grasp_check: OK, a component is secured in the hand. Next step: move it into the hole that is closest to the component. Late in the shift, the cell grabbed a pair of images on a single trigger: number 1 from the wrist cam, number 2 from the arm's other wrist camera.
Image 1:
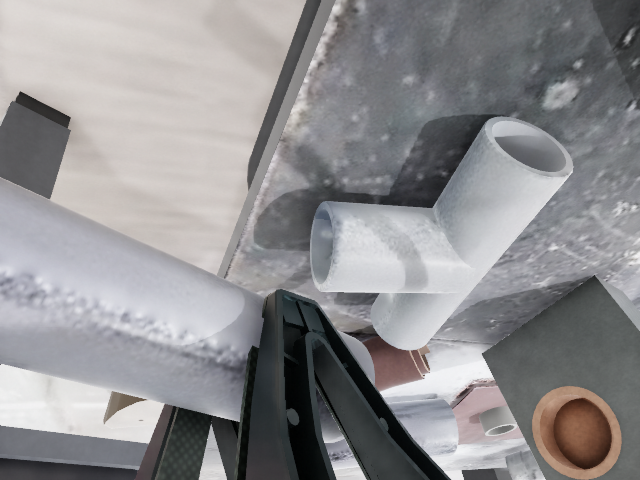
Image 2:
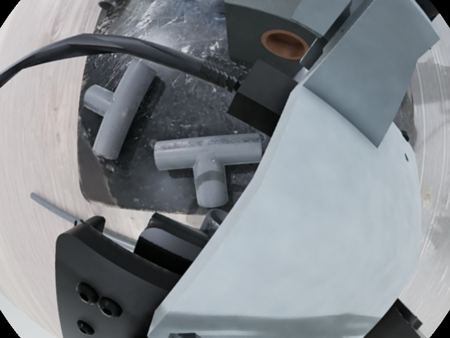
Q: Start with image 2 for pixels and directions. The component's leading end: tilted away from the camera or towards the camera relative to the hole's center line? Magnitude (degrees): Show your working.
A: If it were straight, the component would be seen about 113° from end-on
It's seen about 114° from end-on
Its tail end leans 114 - 113 = 1° away from the camera, so its leading end points towards the camera
=> 1° towards

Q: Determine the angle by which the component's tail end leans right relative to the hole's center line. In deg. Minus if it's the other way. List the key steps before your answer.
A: Leading end at x=226, y=219
10 mm back along its center line: x=219, y=231
If it were straight, that would be at x=221, y=232
The difference has a component of 2.0 px left
At about 1.45 px/mm, that's 2.0 / 1.45 = 1.4 mm
Its tail end leans asin(1.4 / 10) = 8° that way, so its leading end points right
=> -8
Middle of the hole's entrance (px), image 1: x=573, y=431
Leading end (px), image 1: x=335, y=387
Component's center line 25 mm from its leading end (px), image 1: x=259, y=360
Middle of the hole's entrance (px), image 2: x=285, y=45
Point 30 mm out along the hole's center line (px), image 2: x=274, y=80
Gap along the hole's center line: 127.0 mm
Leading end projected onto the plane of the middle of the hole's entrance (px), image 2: x=285, y=46
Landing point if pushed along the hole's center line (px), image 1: x=573, y=430

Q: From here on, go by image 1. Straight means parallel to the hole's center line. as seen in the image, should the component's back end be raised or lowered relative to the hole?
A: it should be lowered.

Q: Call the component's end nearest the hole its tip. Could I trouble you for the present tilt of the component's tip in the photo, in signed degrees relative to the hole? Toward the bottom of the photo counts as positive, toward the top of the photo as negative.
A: +6°
